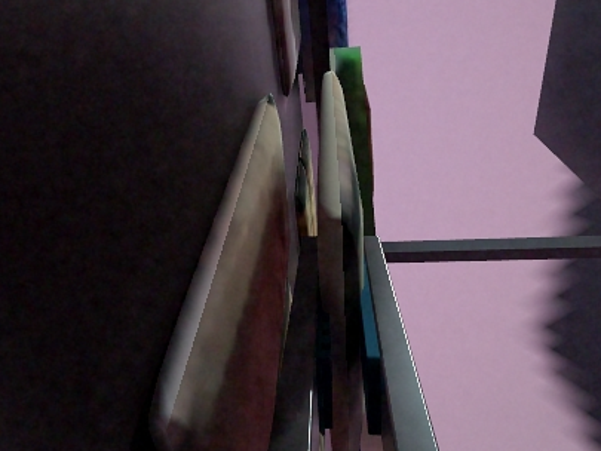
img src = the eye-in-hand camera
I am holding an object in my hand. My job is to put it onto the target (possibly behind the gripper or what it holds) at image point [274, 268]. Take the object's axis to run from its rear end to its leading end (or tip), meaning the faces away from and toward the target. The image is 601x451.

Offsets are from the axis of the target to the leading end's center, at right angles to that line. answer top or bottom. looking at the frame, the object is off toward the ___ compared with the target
top
